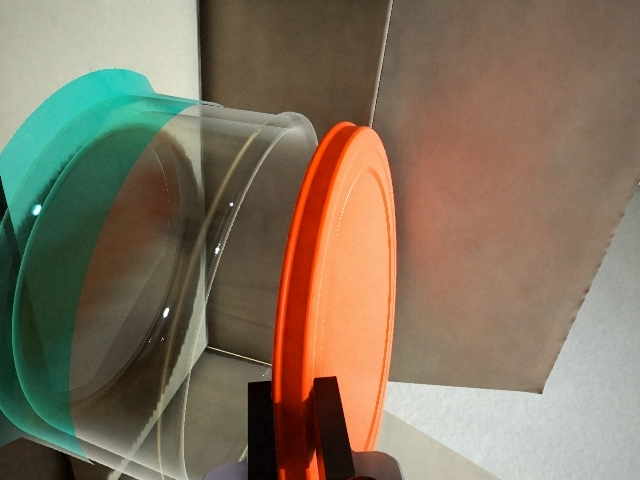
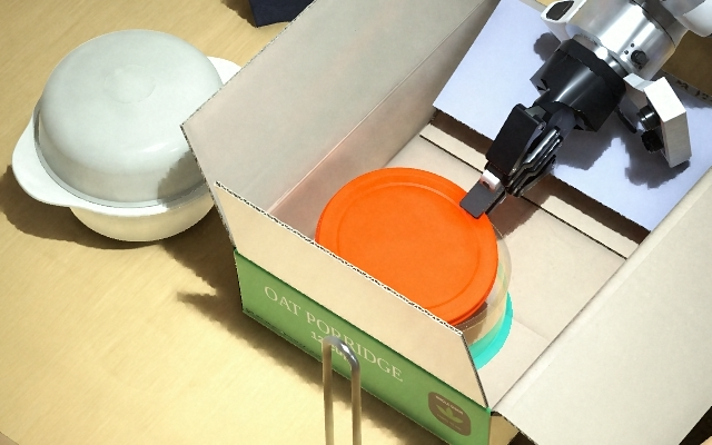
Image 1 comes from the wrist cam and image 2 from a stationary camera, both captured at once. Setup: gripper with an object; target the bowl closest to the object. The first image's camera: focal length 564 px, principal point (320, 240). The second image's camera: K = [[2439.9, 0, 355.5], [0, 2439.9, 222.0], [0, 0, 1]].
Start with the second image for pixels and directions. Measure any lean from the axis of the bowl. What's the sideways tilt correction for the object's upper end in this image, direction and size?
Left, 10°
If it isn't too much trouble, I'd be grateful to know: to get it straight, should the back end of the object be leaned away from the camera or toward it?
Away
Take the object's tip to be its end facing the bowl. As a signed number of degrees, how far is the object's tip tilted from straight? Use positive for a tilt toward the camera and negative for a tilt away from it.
-7°
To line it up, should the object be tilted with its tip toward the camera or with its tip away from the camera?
Tilt it 7° with its tip toward the camera.
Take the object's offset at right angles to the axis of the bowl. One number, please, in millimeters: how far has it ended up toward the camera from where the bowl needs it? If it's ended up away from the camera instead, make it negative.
+6.0 mm
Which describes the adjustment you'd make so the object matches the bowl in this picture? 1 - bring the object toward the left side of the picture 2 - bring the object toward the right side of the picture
2
